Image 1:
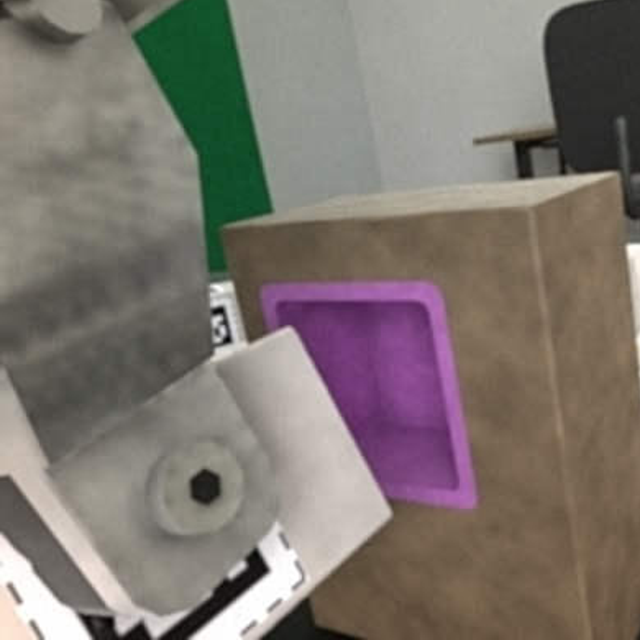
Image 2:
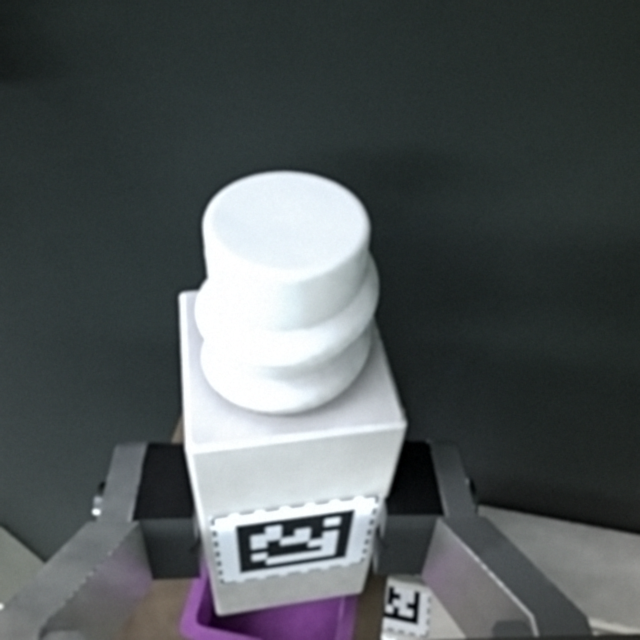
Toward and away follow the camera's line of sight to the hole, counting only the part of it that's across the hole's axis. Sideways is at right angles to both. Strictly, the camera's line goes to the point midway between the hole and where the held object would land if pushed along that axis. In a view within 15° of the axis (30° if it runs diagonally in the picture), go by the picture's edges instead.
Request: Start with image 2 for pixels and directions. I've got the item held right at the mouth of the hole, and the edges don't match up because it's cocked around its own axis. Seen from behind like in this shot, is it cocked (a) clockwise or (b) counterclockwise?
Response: b
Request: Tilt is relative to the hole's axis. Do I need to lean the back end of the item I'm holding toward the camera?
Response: Yes.
